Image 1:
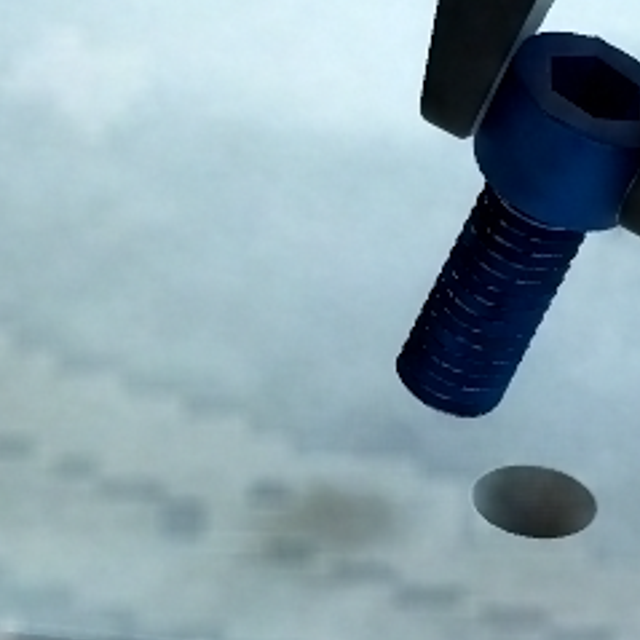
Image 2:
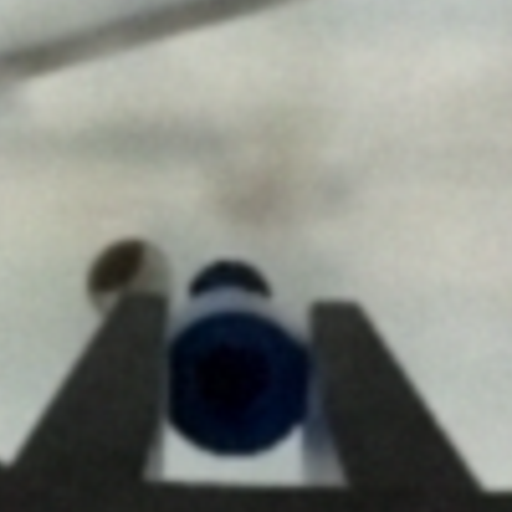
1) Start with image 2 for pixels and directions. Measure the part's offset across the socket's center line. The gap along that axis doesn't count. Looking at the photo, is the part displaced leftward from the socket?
No

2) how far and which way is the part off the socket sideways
8 mm right

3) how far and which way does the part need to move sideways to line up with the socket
8 mm left

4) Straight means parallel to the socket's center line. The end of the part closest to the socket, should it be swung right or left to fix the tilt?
It should be swung left.
